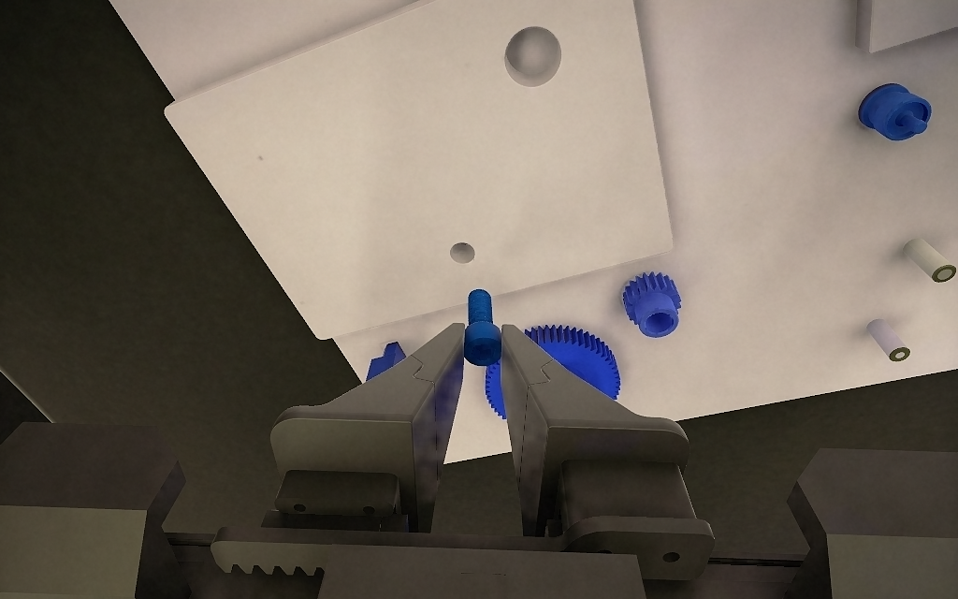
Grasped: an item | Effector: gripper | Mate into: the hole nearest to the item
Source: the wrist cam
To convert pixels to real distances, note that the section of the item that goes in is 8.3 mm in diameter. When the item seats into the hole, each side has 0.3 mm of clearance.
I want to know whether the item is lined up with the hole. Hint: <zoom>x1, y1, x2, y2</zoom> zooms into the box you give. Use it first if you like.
<zoom>380, 190, 550, 360</zoom>
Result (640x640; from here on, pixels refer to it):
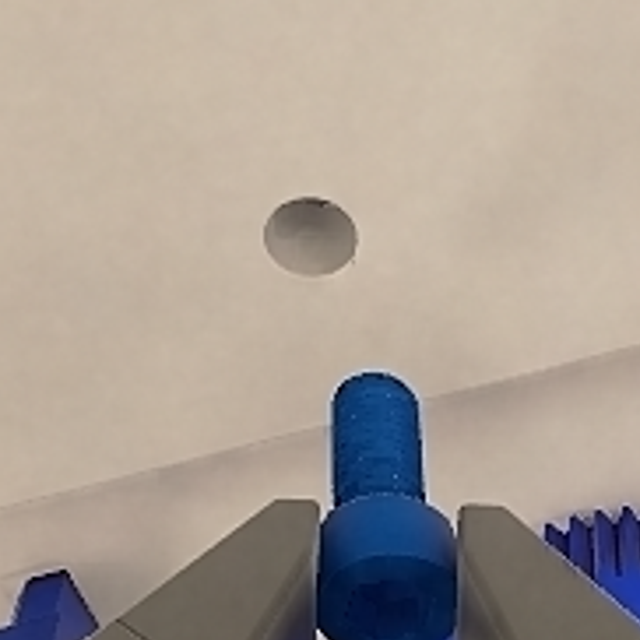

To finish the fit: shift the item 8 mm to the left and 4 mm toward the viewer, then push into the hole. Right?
No. Swing the item's rear end 4.3 degrees to the left, pivoting on its leading end. Then make that move, and push it straight in.

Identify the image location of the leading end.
(375, 405)

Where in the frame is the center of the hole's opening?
(310, 239)

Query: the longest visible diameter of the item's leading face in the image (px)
88

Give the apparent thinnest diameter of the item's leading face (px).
69

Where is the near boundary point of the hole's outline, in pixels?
(313, 200)

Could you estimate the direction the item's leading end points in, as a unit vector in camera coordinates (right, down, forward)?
[-0.03, -0.61, 0.79]

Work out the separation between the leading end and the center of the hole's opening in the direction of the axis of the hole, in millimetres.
21

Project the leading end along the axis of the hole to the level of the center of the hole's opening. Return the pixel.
(383, 280)

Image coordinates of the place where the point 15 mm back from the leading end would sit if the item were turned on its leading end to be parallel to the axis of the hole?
(368, 508)

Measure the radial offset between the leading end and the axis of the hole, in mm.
9
